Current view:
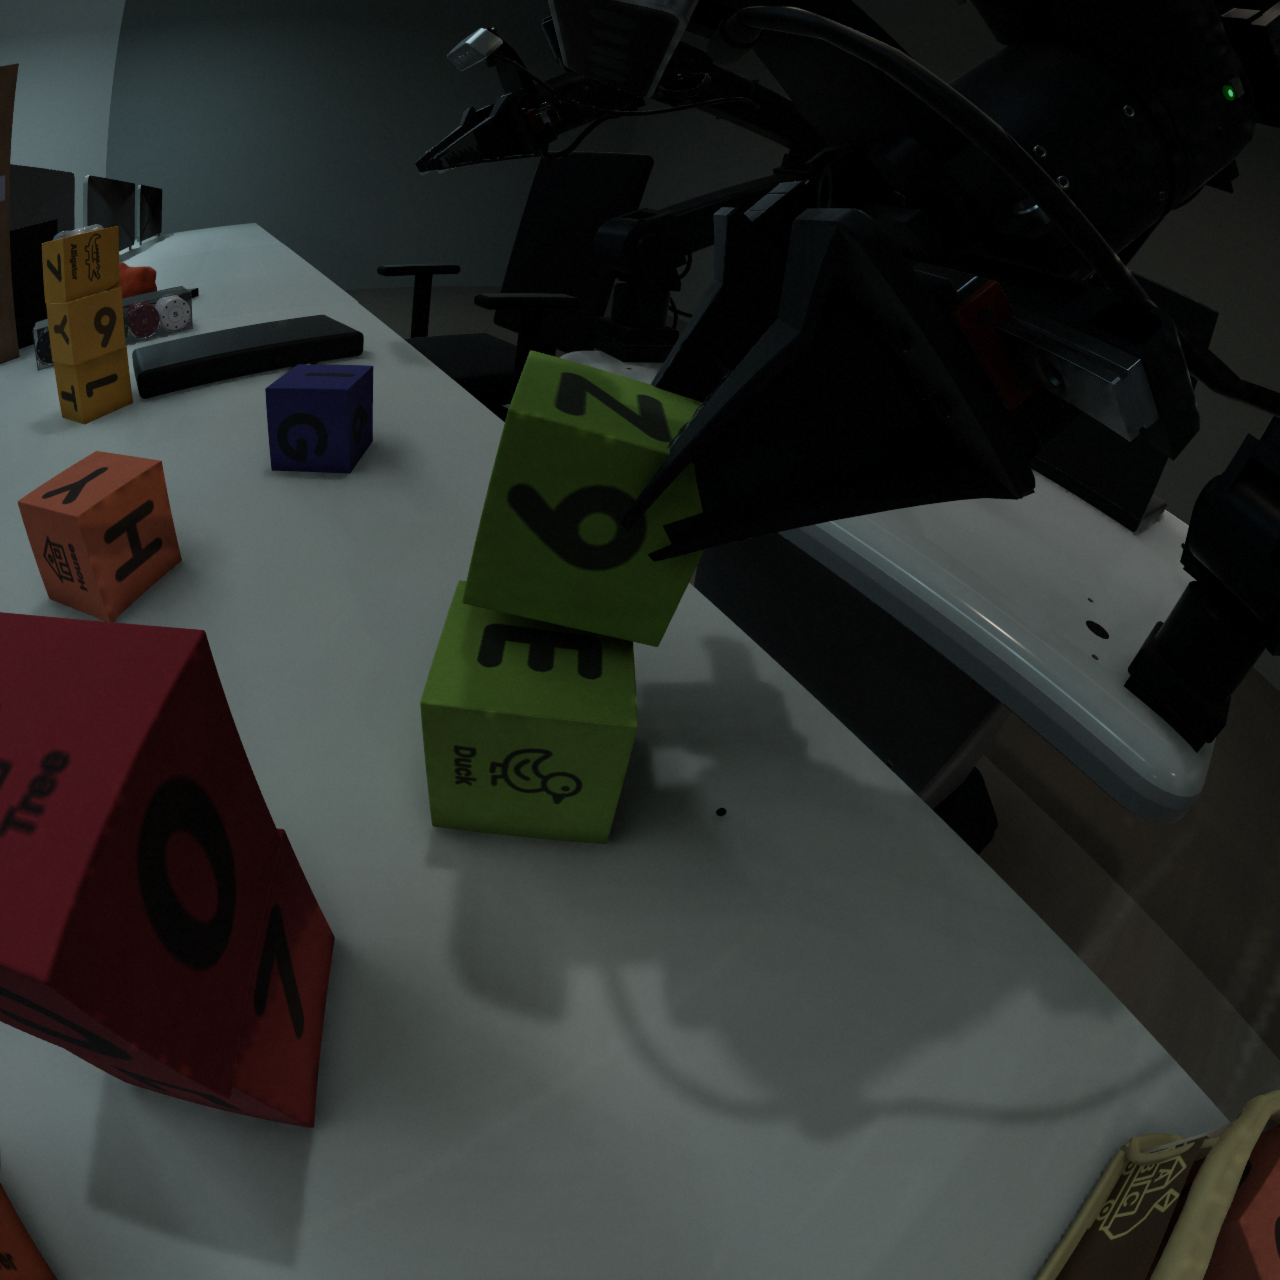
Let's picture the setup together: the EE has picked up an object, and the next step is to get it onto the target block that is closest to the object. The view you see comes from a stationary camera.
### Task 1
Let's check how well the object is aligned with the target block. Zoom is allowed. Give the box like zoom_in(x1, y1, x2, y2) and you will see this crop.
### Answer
zoom_in(210, 260, 730, 780)
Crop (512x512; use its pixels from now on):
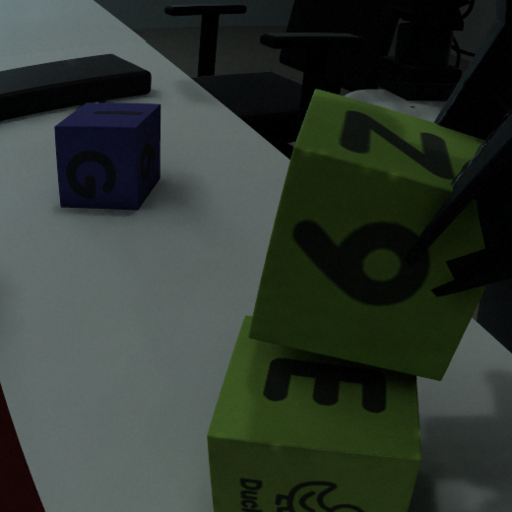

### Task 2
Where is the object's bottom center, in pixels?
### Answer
(349, 304)

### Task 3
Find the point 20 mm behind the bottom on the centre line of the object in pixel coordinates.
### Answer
(370, 243)

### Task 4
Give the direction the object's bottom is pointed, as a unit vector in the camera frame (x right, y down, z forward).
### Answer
[-0.33, 0.74, 0.59]

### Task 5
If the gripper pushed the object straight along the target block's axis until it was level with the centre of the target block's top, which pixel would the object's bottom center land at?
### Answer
(345, 330)

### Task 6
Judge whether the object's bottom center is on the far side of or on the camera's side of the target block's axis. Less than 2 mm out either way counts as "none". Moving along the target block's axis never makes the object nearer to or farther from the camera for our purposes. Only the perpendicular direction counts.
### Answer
Far side

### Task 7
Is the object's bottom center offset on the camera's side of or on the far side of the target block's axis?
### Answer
Far side

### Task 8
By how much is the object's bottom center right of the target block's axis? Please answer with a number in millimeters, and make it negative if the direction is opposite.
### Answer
+5

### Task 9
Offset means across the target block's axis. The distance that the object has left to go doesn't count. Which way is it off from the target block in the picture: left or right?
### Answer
Right

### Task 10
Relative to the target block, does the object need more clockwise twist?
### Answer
Yes.

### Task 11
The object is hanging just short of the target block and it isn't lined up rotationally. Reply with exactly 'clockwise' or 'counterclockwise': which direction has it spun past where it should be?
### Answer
counterclockwise

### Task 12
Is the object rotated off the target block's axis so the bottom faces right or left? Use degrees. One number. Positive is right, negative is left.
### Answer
-9

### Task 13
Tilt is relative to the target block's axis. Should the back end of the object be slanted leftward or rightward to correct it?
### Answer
It should be slanted leftward.

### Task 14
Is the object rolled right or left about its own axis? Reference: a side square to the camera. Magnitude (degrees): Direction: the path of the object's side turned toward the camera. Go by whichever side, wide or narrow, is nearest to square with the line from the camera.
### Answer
9° right
